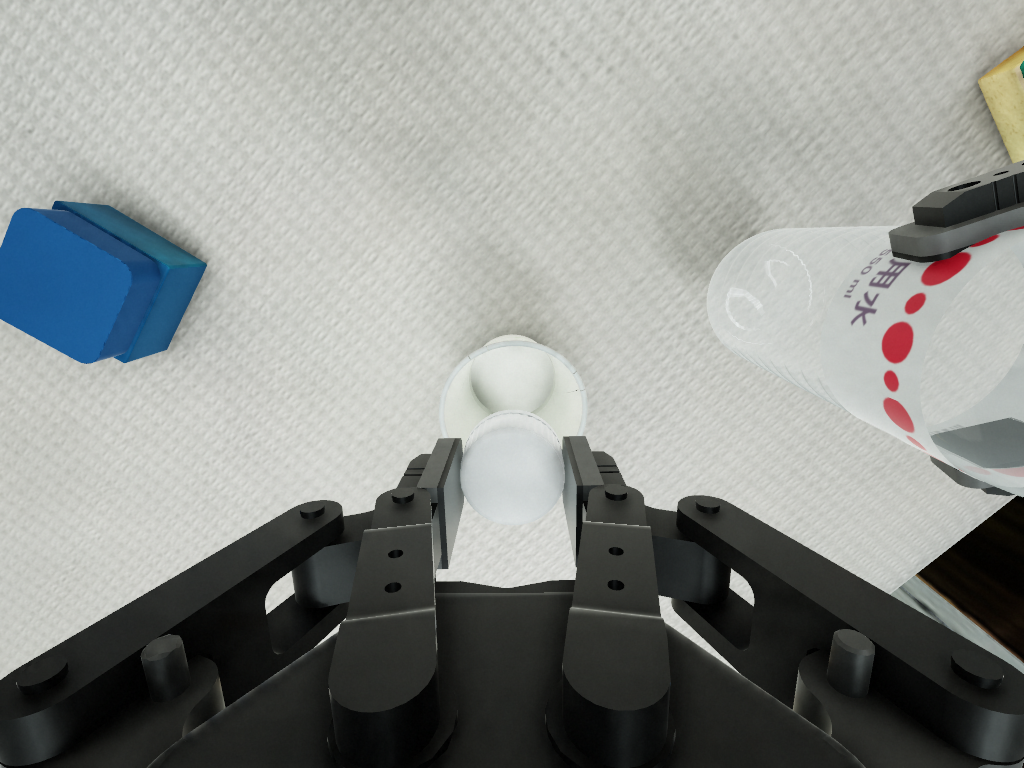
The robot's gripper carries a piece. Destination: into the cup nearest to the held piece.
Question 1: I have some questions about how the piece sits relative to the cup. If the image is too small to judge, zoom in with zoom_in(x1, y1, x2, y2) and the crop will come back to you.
zoom_in(310, 220, 720, 630)
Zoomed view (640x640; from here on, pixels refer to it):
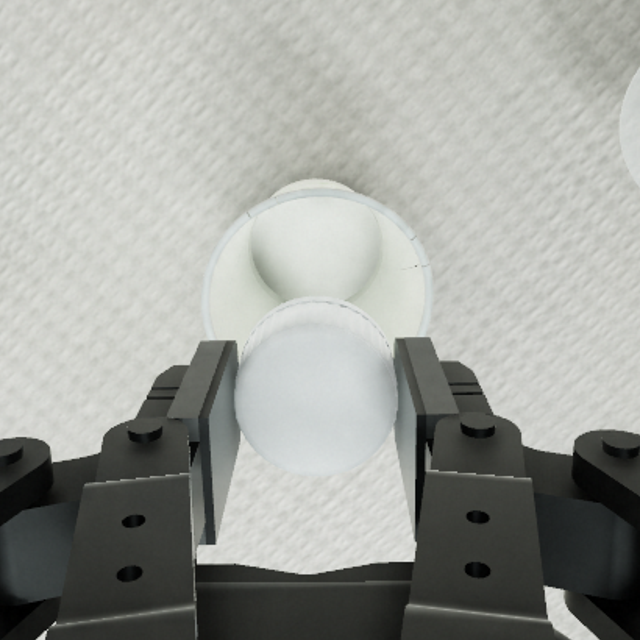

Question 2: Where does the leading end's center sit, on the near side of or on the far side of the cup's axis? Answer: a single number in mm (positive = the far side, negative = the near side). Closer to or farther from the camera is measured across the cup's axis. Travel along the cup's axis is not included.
-13.6

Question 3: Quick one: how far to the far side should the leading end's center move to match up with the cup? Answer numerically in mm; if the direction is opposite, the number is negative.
13.6

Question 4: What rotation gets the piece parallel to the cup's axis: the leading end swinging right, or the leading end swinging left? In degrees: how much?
Left, 1°
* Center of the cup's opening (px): (319, 306)
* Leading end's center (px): (317, 369)
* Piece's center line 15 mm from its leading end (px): (315, 397)
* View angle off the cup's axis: 19°
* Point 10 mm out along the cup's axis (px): (320, 317)
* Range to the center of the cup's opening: 25.0 cm
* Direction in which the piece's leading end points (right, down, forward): [0.02, -0.23, 0.97]
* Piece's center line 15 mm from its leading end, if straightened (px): (317, 400)
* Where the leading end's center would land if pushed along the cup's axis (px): (314, 264)
